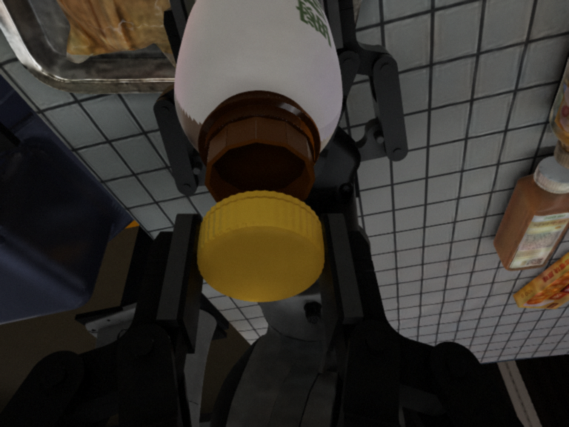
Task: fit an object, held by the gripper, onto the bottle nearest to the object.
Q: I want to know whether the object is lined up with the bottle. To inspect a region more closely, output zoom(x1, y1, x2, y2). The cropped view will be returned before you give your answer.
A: zoom(150, 40, 400, 290)
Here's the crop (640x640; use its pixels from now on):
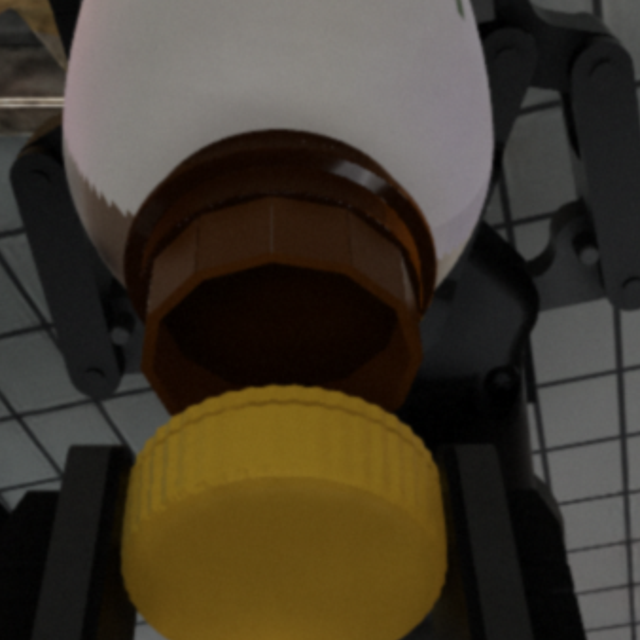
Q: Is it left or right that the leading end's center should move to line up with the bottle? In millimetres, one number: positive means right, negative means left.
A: 0
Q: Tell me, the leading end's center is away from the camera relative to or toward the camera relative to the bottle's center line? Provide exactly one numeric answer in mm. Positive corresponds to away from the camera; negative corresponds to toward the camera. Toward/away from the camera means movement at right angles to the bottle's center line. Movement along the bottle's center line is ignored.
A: +16
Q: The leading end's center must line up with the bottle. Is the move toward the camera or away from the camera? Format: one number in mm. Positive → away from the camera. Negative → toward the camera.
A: -16
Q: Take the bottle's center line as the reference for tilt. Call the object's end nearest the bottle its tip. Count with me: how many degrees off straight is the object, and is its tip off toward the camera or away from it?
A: 6 degrees, away from the camera.
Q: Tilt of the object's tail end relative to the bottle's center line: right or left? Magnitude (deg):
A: left, 1°
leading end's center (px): (285, 500)
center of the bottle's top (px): (282, 363)
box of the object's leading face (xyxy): [128, 383, 440, 595]
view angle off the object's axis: 48°
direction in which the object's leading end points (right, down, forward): [-0.04, -0.70, 0.71]
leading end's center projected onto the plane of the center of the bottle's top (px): (285, 447)
